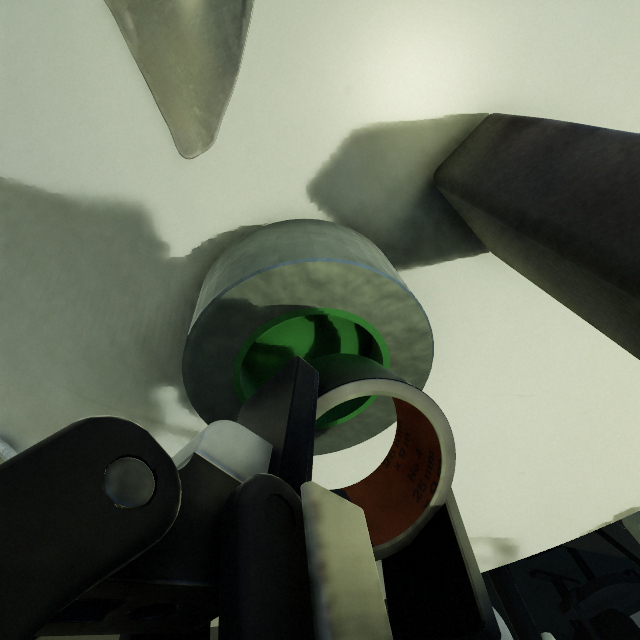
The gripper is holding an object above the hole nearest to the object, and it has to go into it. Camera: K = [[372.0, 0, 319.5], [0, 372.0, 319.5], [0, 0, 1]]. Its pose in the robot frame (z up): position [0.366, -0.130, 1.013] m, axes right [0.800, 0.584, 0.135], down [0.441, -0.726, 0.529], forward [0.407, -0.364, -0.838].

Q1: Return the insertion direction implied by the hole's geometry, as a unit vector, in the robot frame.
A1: [0.00, 0.00, -1.00]

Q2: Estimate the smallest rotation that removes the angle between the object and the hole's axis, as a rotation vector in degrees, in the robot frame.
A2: [23, 8, 0]

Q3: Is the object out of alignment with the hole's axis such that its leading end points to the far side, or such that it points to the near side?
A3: far side

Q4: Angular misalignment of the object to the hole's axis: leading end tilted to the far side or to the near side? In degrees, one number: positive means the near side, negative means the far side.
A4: -22

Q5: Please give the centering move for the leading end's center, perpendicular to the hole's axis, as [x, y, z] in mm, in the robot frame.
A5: [-2.7, -3.2, 0.0]

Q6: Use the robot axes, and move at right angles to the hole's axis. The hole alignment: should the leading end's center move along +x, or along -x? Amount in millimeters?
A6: 2.7 mm -x

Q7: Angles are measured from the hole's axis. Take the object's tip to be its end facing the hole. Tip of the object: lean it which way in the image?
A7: Right

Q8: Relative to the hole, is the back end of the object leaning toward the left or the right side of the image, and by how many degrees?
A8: Toward the right side, 10 degrees

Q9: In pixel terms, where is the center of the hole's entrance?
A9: [313, 375]

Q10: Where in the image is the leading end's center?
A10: [337, 429]

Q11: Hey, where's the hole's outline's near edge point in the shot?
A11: [300, 316]

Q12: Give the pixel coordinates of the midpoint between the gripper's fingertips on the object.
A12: [350, 437]

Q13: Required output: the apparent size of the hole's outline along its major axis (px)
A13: 144

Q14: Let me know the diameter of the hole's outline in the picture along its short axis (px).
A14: 110

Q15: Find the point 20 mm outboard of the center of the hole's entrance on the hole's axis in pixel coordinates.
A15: [321, 418]

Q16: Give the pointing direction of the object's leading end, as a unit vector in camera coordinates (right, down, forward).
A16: [-0.24, -0.14, 0.96]

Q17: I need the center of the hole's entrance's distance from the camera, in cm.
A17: 13.3 cm

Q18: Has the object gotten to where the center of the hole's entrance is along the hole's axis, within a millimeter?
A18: no

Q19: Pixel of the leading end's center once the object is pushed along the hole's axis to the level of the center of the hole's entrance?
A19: [324, 372]

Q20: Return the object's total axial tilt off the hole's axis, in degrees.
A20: 24
